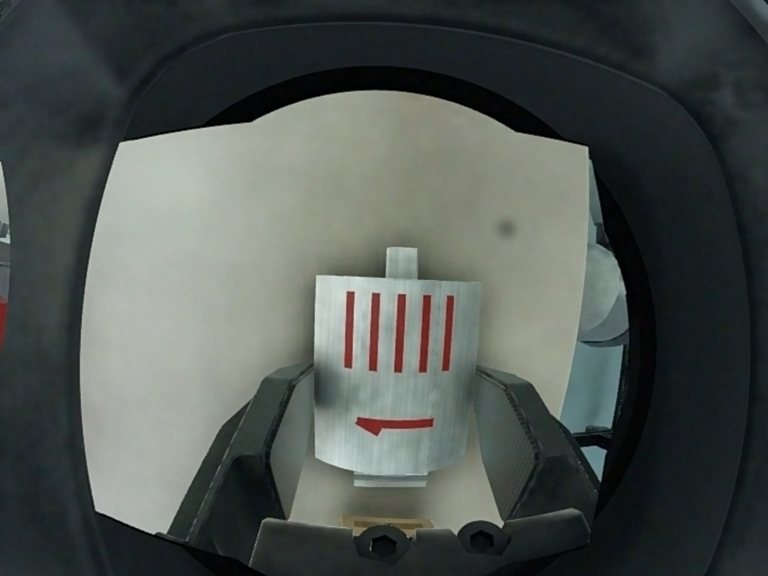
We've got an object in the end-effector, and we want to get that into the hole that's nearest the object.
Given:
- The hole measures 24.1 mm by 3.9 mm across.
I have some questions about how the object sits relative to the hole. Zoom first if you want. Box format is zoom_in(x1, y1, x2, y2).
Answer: zoom_in(170, 176, 570, 576)
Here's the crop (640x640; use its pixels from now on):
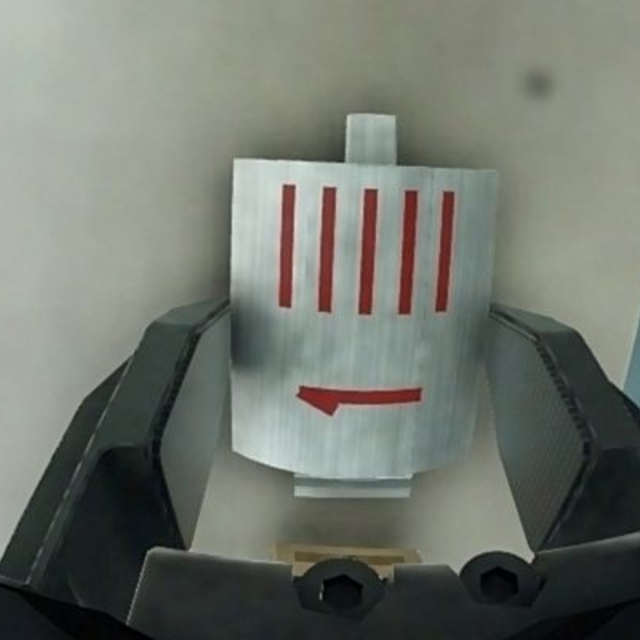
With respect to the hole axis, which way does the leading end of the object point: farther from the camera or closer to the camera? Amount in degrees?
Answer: Farther, 8 deg
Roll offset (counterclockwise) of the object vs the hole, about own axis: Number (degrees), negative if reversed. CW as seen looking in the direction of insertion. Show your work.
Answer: Across its leading end, its midline runs from [294, 492] to [408, 493]
Matched to the hole, that would run from [294, 494] to [407, 490]
So it's rolled about 4° clockwise
=> -4
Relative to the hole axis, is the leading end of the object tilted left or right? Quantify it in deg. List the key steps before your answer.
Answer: Leading end at [351, 493]
50 mm back along its center line: [365, 265]
If it were straight, that would be at [390, 263]
The difference has a component of 23.1 px left
At about 5.27 px/mm, that's 23.1 / 5.27 = 4.4 mm
Its back end leans asin(4.4 / 50) = 5° that way, so its leading end points right
=> Right, 5 deg
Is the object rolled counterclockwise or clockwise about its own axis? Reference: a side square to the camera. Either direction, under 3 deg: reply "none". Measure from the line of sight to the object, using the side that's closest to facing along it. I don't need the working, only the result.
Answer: Counterclockwise
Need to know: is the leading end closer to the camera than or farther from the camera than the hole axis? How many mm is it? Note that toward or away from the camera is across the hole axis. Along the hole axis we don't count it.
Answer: Farther, 0.2 mm
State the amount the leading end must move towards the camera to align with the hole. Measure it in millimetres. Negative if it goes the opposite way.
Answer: 0.2
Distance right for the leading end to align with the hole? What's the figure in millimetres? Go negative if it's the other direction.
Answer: 2.4
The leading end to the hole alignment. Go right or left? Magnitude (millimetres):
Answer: Right, 2.4 mm
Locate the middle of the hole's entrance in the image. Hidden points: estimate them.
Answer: [350, 559]
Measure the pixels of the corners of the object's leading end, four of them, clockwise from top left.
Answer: [294, 487], [407, 488], [409, 497], [294, 496]
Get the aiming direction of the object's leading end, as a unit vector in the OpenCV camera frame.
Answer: [-0.04, 1.00, 0.03]
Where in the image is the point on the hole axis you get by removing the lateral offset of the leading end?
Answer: [363, 496]
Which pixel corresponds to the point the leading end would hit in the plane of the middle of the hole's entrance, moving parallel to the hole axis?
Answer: [339, 557]
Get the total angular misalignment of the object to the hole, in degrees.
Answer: 9 deg
